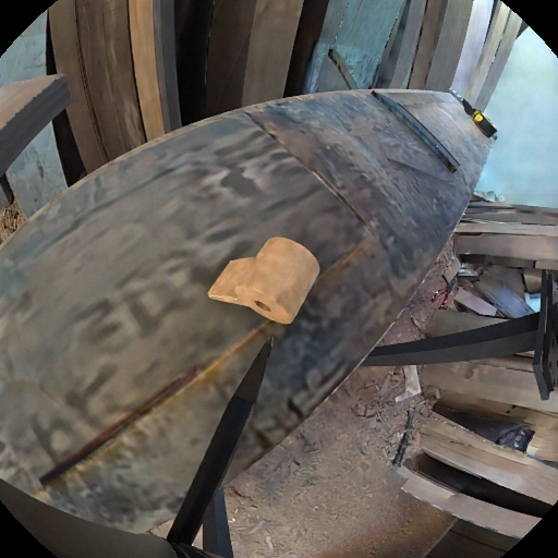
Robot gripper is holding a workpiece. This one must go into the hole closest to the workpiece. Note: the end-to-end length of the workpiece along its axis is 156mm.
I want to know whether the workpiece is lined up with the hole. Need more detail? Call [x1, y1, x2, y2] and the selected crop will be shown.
[190, 270, 350, 430]
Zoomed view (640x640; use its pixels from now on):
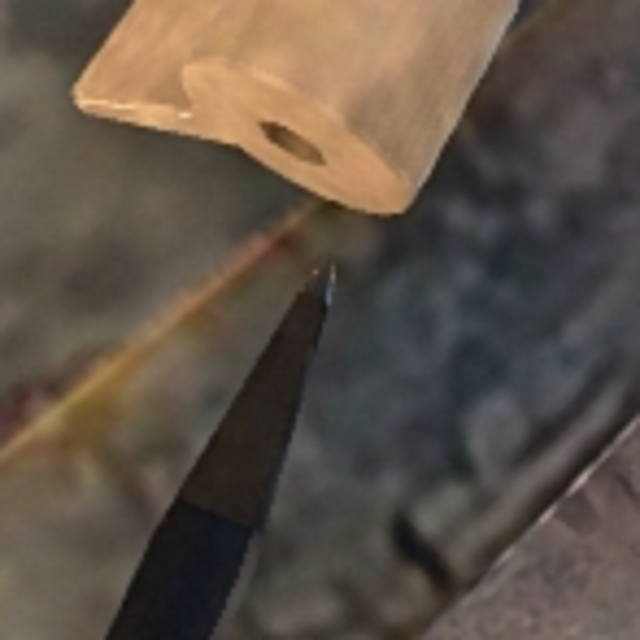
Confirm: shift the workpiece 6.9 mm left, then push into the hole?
Not yet. Tilt the workpiece's back end 7° left and 5° away from the camera, pivoting on its leading end. Then make that move, and push it straight in.
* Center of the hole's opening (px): [291, 143]
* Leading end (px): [329, 262]
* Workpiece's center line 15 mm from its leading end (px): [248, 449]
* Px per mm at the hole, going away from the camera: 3.7
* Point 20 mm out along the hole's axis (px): [151, 370]
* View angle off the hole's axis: 74°
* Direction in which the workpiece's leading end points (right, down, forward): [0.36, -0.80, 0.48]
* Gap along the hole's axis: 6.5 mm
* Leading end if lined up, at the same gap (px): [247, 214]
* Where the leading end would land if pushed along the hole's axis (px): [371, 188]
